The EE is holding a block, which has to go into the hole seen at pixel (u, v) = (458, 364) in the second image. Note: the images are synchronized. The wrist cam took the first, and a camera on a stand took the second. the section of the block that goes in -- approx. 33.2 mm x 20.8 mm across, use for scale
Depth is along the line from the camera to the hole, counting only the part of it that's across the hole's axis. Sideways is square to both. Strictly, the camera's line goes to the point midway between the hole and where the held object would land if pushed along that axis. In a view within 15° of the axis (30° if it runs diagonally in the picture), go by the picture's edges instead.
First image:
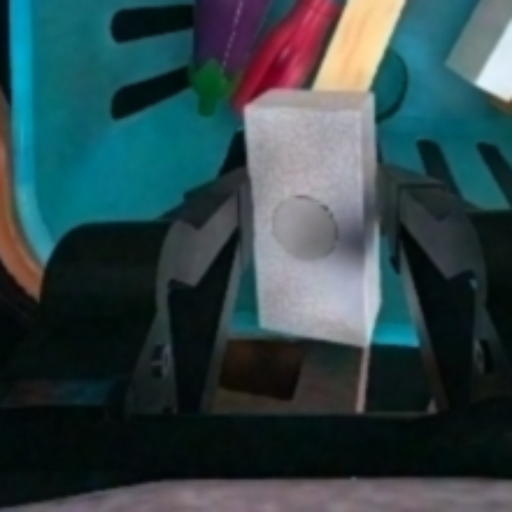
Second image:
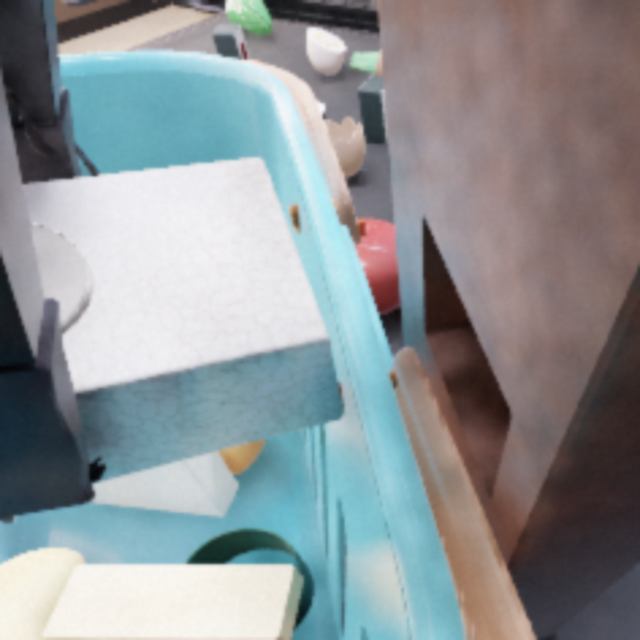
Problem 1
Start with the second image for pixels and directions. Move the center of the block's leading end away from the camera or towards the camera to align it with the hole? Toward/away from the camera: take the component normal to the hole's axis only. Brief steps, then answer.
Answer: The second image: leading end at [306, 297], hole at [458, 364]
The first image: leading end at [321, 315], hole at [246, 365]
Let g be the gap along the axis, d the offset away from the second image's camera, and s the offset downward in the second image
s ≈ -13.0 mm
In the second image it looks 21.1 mm out along the axis: 0.97 g + 0.24 d + 0.02 s = 21.1
In the first image it looks 22.6 mm across the axis (right is positive): 0.88 d - 0.47 s = 22.6
Solving: g = 17.4 mm, d = 18.7 mm
Answer: towards
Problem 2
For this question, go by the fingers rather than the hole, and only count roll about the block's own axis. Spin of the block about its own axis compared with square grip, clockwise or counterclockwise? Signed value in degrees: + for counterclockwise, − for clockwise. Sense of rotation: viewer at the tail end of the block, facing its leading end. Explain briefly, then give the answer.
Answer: Across its leading end, its midline runs from [277, 217] to [339, 385]
Square in the fingers, that would run from [285, 245] to [334, 360]
So it's rolled about 17° clockwise
Answer: -17
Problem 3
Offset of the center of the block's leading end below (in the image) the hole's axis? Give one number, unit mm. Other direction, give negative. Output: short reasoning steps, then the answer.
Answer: Leading end at [306, 297], hole at [458, 364]
Gap along the axis ≈ 17.4 mm
Pushed straight in, it lands at [414, 277]
Its miss has a component of 92.8 px up in the image
Scale that way ≈ 7.16 px/mm
Offset = 92.8 / 7.16 = 13.0 mm
Answer: -13.0
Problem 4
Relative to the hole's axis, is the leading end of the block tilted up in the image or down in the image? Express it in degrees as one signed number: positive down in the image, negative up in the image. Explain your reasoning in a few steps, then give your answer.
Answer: Leading end at [306, 297]
30 mm back along its center line: [93, 338]
If it were straight, that would be at [98, 334]
The difference has a component of 4.3 px down in the image
At about 8.09 px/mm, that's 4.3 / 8.09 = 0.5 mm
Its tail end leans asin(0.5 / 30) = 1° that way, so its leading end points up in the image
Answer: -1
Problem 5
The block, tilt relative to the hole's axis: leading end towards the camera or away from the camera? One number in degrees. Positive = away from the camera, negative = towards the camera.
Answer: 4
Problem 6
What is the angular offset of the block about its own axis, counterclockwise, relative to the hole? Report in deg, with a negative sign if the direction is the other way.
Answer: -7
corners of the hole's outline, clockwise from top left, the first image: [207, 334], [306, 350], [292, 401], [180, 381]
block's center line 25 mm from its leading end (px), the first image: [317, 239]
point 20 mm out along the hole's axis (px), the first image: [247, 305]
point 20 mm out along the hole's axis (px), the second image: [314, 395]
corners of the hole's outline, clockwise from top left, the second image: [421, 210], [512, 414], [490, 502], [424, 333]
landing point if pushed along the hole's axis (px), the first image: [319, 367]
